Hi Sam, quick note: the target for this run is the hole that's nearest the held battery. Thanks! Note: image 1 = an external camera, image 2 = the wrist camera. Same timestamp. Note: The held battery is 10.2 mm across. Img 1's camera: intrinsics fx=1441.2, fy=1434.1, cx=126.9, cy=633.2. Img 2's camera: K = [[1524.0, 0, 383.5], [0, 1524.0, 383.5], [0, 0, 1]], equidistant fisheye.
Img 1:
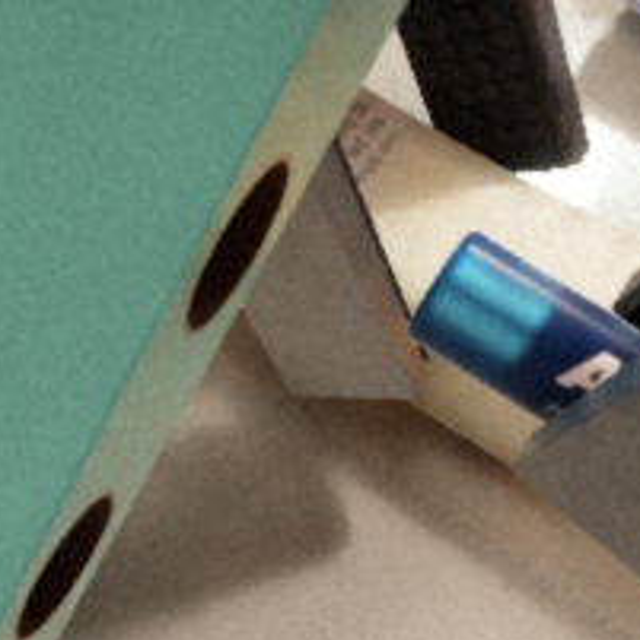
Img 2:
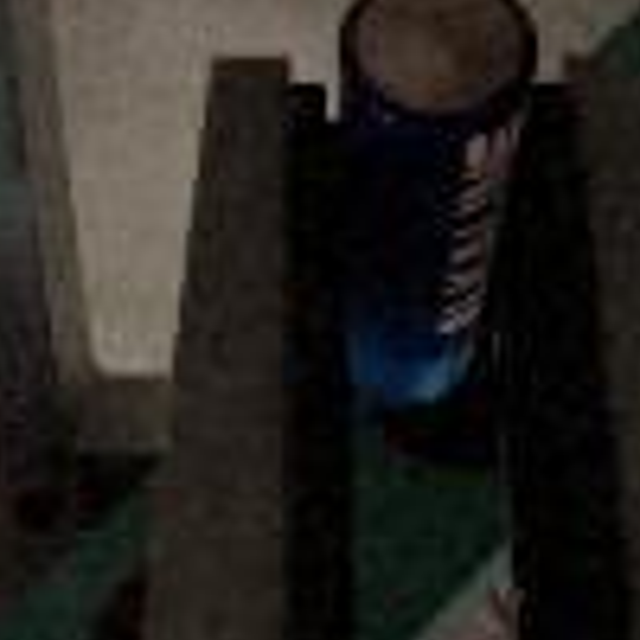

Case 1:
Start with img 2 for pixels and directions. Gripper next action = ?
Swing the held battery's back end 2.6° toward the camera, pivoting on its leading end. Shift the held battery 5.3 mm right and 3.2 mm away from the camera. Then slide it straight in.

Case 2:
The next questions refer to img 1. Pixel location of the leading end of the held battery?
(435,280)

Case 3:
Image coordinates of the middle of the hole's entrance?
(238,247)

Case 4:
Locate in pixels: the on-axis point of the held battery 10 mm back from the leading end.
(537,343)

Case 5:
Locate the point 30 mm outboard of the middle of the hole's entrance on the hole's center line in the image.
(544,426)

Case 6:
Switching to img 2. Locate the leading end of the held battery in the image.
(405,342)

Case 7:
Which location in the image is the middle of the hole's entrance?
(465,376)

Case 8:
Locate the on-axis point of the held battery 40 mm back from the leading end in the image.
(435,72)

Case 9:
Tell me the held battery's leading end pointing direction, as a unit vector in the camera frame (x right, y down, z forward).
[-0.03, 0.33, 0.94]

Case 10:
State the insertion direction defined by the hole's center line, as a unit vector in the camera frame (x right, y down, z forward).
[-0.03, 0.28, 0.96]

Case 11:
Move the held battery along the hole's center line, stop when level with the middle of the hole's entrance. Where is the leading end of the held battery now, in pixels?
(398,399)

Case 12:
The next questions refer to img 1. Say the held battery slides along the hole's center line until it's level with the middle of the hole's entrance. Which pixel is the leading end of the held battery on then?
(277,190)
